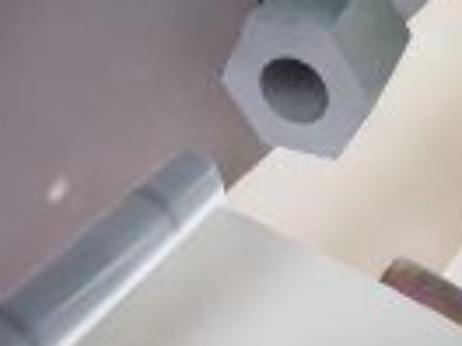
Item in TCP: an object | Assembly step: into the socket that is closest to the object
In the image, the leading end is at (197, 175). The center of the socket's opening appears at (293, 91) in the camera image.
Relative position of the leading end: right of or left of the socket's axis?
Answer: left
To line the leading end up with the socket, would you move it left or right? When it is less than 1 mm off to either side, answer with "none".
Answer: right
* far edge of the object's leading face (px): (184, 192)
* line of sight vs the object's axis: 50°
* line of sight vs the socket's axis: 38°
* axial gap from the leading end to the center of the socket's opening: 30 mm
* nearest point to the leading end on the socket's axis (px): (221, 182)
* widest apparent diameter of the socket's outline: 76 px
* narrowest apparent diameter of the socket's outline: 58 px
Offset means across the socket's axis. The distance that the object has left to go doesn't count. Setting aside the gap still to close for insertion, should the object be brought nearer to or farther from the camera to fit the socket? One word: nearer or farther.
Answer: nearer
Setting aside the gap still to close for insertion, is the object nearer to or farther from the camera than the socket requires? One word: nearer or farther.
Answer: farther
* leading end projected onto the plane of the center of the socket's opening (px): (272, 87)
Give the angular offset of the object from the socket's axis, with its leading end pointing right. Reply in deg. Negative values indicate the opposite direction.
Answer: 4
